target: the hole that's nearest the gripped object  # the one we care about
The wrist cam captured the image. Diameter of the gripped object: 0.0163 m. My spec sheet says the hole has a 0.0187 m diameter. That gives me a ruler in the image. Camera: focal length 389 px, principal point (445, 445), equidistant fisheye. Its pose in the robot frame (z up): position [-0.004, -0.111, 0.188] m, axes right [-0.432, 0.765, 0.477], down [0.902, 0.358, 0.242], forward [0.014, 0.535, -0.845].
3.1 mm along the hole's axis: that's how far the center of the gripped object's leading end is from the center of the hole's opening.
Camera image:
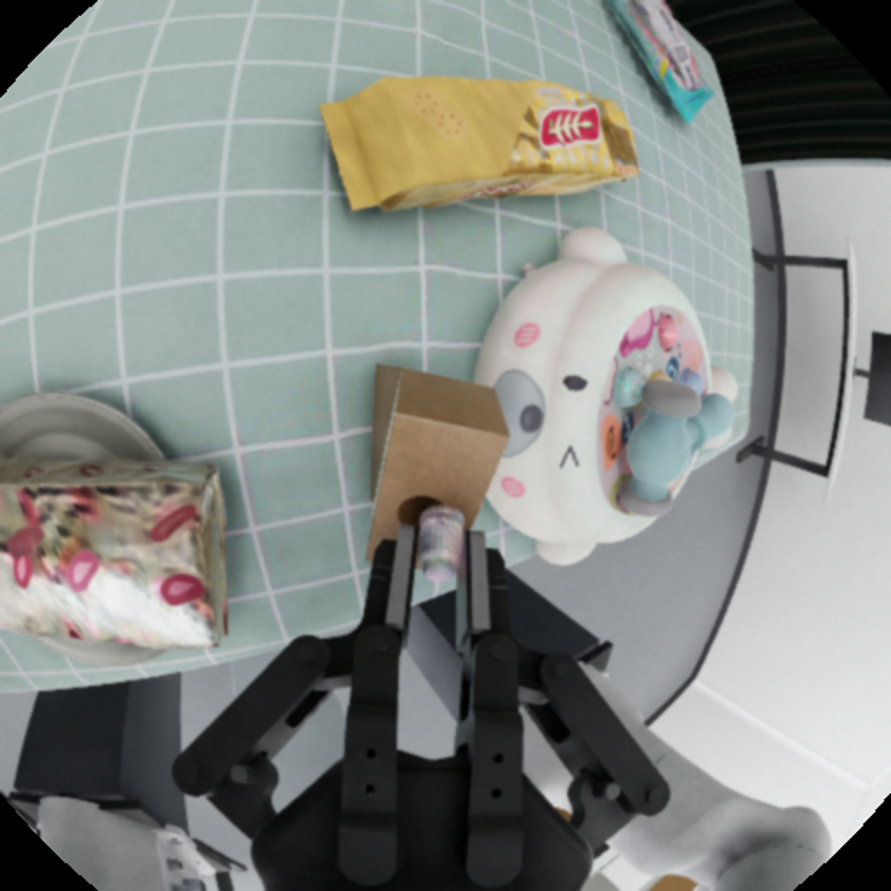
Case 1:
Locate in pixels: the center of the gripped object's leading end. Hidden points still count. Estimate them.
(441, 518)
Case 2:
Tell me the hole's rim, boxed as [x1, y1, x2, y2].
[397, 495, 447, 531]
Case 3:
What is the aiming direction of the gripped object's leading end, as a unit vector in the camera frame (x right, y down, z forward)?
[0.04, -0.62, 0.78]
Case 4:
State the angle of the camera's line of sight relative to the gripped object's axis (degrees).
49.4 degrees
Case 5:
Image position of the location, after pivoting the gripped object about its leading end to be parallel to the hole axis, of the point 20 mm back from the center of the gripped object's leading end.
(443, 560)
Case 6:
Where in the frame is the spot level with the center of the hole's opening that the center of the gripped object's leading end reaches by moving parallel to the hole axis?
(441, 513)
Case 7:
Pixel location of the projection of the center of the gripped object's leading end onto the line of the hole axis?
(422, 520)
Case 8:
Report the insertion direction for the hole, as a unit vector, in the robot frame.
[-0.48, 0.22, -0.85]
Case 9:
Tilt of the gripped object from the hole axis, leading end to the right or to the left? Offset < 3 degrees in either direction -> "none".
Right
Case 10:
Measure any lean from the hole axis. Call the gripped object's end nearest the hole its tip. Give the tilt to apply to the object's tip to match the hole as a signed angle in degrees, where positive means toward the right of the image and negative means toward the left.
-4.1°
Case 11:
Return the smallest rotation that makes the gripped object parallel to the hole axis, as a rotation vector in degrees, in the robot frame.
[-1, -6, -1]
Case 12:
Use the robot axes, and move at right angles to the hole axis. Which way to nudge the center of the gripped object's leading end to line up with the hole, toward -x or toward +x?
+x
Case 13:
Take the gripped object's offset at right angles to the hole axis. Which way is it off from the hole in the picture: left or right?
Right
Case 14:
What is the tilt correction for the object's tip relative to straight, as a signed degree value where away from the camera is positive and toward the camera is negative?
+4.6°
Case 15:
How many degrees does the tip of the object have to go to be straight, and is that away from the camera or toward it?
4.6°, away from the camera
